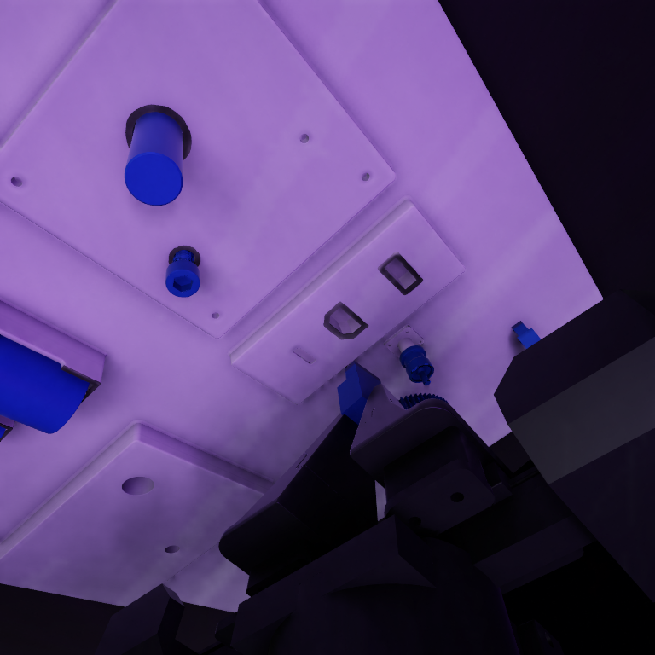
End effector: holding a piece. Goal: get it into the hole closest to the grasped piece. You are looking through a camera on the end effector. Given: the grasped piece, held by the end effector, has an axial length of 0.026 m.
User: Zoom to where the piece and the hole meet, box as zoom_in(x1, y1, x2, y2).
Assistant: zoom_in(230, 270, 400, 440)
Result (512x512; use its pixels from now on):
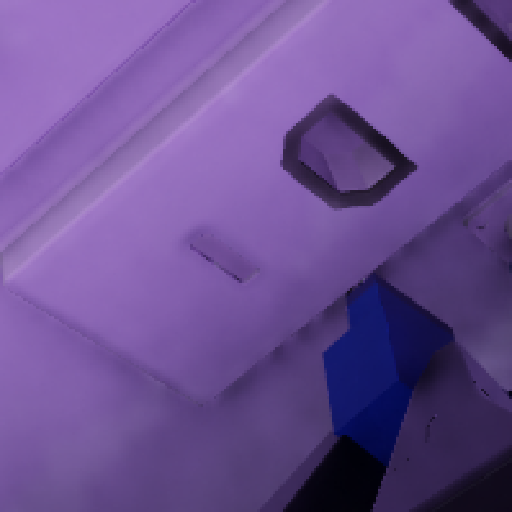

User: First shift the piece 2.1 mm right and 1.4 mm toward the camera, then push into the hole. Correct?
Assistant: Not yet. Swing the piece's back end 7° right and 7° away from the camera, pivoting on its leading end. Then make that move, and slide it straight in.

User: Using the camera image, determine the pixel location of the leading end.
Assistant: [394, 317]

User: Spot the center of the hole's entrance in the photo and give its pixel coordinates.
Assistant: [342, 159]

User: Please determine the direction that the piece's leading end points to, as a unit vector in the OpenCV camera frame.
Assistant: [-0.08, -0.56, 0.83]

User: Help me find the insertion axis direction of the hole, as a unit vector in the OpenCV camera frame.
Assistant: [-0.23, -0.60, 0.76]

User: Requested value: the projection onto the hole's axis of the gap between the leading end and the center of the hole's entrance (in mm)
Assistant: 36.0

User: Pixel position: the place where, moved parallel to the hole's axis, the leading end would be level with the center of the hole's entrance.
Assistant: [333, 170]

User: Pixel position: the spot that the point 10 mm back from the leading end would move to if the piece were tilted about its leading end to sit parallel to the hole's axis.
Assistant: [415, 364]

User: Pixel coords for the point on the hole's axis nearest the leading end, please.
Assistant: [405, 305]
